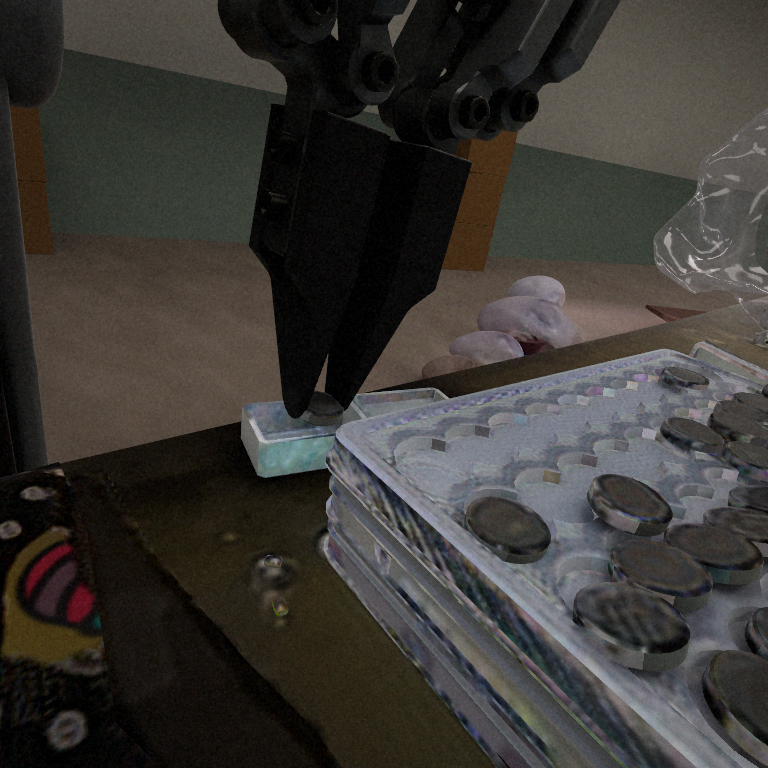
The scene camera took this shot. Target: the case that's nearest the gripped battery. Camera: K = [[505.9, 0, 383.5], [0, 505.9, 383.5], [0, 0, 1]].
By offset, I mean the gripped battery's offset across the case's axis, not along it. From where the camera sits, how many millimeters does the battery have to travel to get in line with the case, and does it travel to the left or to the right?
1.6 mm, to the left

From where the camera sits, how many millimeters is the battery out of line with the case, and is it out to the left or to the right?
1.6 mm, to the right

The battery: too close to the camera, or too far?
Too close

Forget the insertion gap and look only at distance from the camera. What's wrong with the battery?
Too close to the camera.

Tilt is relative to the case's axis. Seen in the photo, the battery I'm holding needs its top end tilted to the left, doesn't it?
Yes

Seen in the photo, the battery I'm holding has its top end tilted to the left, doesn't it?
No

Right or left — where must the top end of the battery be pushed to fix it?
It must be pushed to the left.
